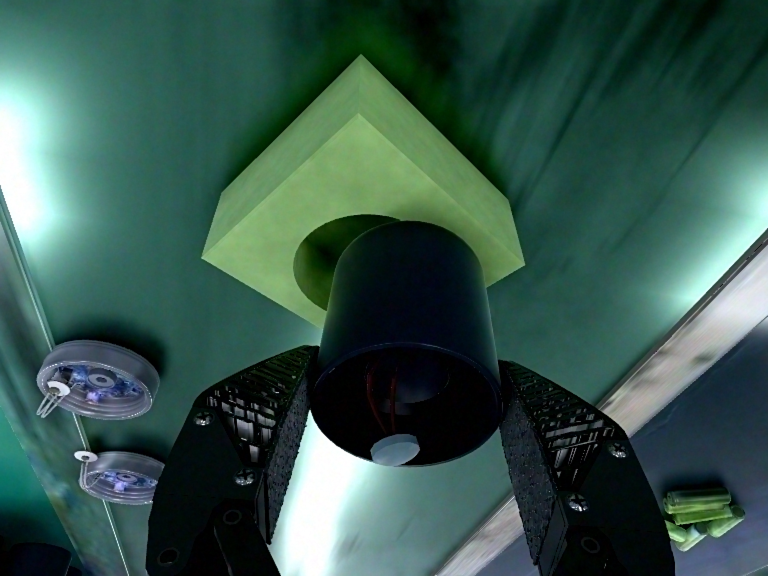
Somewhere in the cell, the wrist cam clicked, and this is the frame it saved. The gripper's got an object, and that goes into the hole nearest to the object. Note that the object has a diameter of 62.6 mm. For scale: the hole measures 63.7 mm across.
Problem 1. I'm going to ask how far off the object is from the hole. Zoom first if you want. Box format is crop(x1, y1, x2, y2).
crop(190, 60, 650, 520)
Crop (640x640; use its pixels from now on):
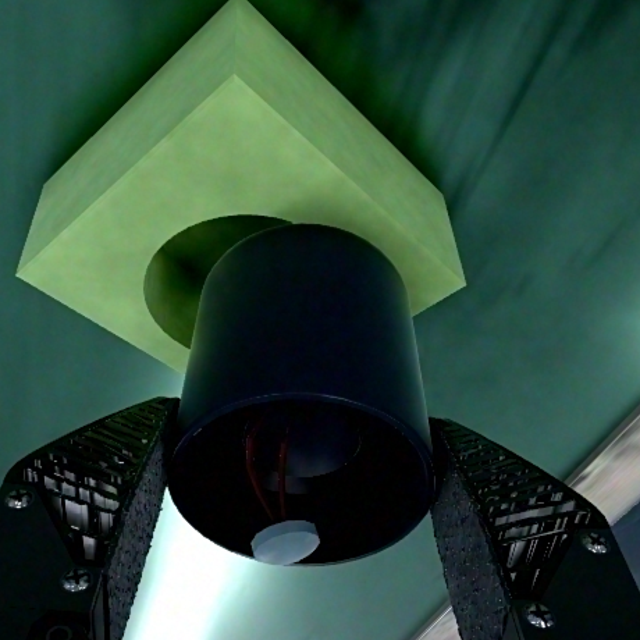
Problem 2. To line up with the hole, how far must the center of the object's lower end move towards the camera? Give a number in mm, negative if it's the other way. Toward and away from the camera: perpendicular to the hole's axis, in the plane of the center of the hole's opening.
0.9
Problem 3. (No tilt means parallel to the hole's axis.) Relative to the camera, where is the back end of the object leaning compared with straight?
Toward the camera
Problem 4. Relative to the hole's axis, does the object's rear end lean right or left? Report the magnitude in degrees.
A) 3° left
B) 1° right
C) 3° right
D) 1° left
A
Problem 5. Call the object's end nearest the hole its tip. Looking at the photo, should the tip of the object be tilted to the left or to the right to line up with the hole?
To the left.
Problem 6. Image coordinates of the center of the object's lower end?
[304, 308]
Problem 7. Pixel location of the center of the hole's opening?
[248, 295]
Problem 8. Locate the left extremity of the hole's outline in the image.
[144, 297]
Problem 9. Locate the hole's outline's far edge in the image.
[251, 362]
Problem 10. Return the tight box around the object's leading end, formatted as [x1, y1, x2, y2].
[203, 221, 406, 382]
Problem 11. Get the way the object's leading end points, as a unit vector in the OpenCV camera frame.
[0.05, -0.62, 0.78]
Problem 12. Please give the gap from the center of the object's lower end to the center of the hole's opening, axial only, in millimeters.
5.0 mm
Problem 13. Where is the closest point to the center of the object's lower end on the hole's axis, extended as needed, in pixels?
[247, 307]
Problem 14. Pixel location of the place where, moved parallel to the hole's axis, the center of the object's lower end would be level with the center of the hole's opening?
[303, 296]
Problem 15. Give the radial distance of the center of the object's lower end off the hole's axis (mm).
17.1 mm
